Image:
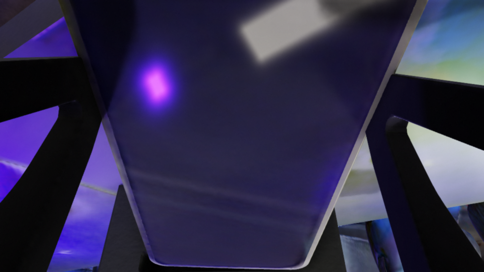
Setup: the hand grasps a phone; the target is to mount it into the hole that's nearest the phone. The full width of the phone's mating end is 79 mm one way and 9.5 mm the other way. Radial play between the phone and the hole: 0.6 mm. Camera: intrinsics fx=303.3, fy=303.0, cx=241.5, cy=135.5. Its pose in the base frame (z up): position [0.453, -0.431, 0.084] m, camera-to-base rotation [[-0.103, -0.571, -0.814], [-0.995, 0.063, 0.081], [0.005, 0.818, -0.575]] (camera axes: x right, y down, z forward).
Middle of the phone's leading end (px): (229, 260)
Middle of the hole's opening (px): (214, 260)
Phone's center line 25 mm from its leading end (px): (230, 235)
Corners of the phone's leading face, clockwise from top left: (163, 249), (295, 253), (297, 271), (159, 267)
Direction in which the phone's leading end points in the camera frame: [-0.05, 0.73, 0.68]

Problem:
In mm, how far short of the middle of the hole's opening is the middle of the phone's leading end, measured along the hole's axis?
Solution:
Unclear from nearly end-on: about 0 to 11 mm. A side view would settle it.
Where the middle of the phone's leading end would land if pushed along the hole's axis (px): (229, 261)

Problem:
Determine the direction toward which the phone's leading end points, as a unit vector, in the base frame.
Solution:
[-0.97, 0.15, 0.21]

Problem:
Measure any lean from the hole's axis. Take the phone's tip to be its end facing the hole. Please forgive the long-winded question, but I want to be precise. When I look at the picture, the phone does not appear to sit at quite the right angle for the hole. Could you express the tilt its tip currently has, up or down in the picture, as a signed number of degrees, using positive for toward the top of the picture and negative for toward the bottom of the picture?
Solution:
-12°

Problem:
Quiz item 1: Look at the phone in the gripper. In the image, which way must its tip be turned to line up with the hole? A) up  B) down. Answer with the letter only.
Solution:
A

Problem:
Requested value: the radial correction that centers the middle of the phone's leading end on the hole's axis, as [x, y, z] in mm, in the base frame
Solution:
[0.6, 8.2, -0.9]

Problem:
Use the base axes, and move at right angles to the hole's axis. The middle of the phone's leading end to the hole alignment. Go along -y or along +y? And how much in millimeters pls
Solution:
8.2 mm +y

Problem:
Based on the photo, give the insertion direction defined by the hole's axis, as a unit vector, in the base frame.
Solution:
[-1.00, 0.07, 0.00]

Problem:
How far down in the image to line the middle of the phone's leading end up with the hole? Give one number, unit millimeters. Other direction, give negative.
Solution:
-0.8

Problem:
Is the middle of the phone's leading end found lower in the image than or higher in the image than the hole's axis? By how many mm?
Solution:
0.8 mm lower

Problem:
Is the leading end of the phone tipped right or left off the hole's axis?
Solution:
Left
